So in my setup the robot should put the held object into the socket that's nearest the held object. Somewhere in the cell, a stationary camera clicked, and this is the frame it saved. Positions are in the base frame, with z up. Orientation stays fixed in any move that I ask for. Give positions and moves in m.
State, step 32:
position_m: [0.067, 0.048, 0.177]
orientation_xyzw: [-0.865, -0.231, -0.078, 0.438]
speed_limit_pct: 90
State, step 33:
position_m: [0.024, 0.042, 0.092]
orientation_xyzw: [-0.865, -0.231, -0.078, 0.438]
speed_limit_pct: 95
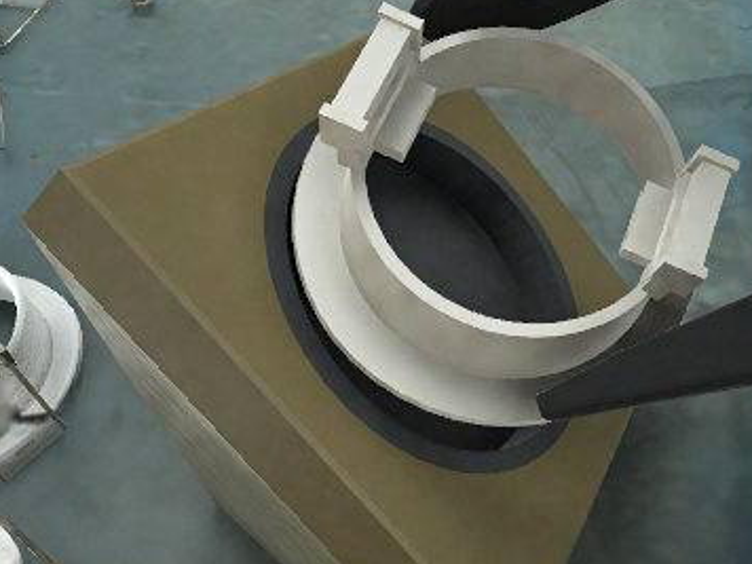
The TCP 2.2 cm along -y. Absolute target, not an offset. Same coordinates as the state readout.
[0.024, 0.020, 0.092]
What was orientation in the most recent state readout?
[-0.865, -0.231, -0.078, 0.438]
